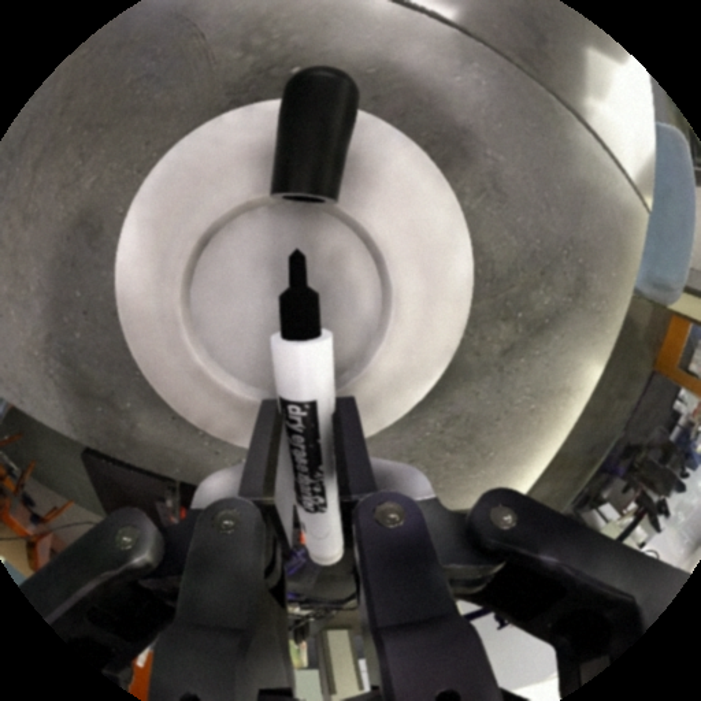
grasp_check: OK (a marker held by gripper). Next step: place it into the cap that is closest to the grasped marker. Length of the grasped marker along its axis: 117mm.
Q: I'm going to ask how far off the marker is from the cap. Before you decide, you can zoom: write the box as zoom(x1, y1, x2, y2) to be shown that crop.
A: zoom(150, 150, 400, 400)
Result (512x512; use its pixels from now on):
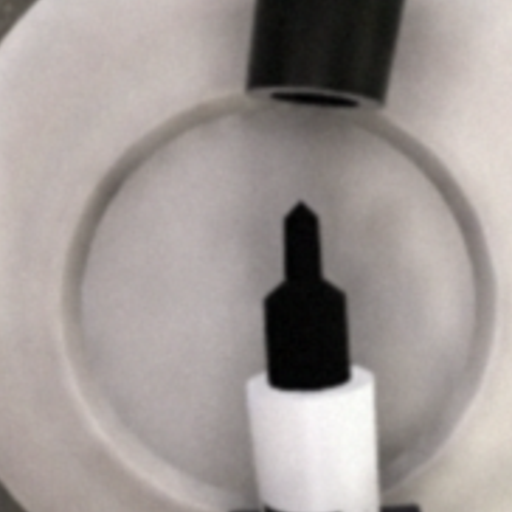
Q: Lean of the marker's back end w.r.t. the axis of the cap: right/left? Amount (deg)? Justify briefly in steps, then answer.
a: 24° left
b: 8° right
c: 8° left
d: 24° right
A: Leading end at (300, 200)
30 mm back along its center line: (314, 449)
If it were straight, that would be at (281, 442)
The difference has a component of 33.3 px right
At about 7.93 px/mm, that's 33.3 / 7.93 = 4.2 mm
Its back end leans asin(4.2 / 30) = 8° that way, so its leading end points left
=> b
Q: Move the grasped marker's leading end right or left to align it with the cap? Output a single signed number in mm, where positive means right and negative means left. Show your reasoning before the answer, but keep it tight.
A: Leading end at (300, 200), cap at (314, 99)
Gap along the axis ≈ 12.0 mm
Pushed straight in, it lands at (313, 96)
Its miss has a component of 1.9 px left
Scale that way ≈ 8.84 px/mm
Offset = 1.9 / 8.84 = 0.2 mm
=> 0.2
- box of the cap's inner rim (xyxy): [269, 91, 360, 106]
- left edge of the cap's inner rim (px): (269, 95)
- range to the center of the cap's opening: 7.0 cm
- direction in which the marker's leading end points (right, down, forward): [-0.02, -0.94, -0.33]
